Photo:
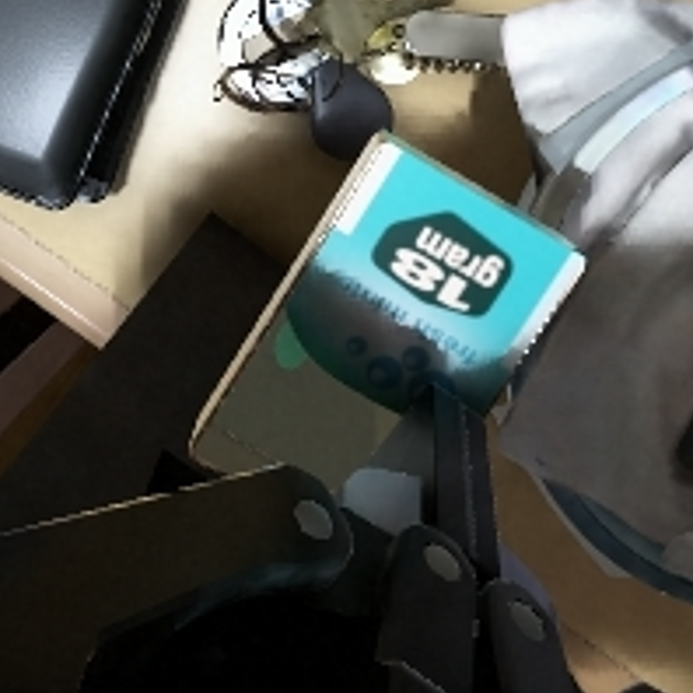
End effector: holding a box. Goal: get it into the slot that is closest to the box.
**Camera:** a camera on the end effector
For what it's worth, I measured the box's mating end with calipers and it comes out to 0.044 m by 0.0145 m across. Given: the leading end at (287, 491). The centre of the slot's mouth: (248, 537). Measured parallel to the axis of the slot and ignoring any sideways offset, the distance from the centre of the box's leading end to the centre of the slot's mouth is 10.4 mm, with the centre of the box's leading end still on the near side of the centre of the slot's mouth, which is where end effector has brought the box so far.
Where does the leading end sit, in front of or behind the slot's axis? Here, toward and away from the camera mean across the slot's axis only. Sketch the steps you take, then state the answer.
Leading end at (287, 491), slot at (248, 537)
Gap along the axis ≈ 10.4 mm
Pushed straight in, it lands at (255, 530)
Its miss has a component of 9.4 px away from the viewer
Scale that way ≈ 2.97 px/mm
Offset = 9.4 / 2.97 = 3.2 mm
Answer: Behind
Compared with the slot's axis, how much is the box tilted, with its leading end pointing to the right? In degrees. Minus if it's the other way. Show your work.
Leading end at (287, 491)
50 mm back along its center line: (423, 272)
If it were straight, that would be at (451, 293)
The difference has a component of 34.7 px to the left
At about 5.52 px/mm, that's 34.7 / 5.52 = 6.3 mm
Its tail end leans asin(6.3 / 50) = 7° that way, so its leading end points to the right
Answer: 7
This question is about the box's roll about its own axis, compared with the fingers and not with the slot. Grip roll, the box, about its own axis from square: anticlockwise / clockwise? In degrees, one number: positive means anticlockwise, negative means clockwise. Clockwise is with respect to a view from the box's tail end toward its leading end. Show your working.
Across its leading end, its midline runs from (190, 436) to (384, 545)
Square in the fingers, that would run from (190, 437) to (384, 544)
So it's rolled about 1° clockwise
Answer: -1
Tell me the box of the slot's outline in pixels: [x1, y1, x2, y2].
[142, 447, 342, 634]
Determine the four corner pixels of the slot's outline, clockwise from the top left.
(163, 447), (342, 577), (340, 634), (142, 491)
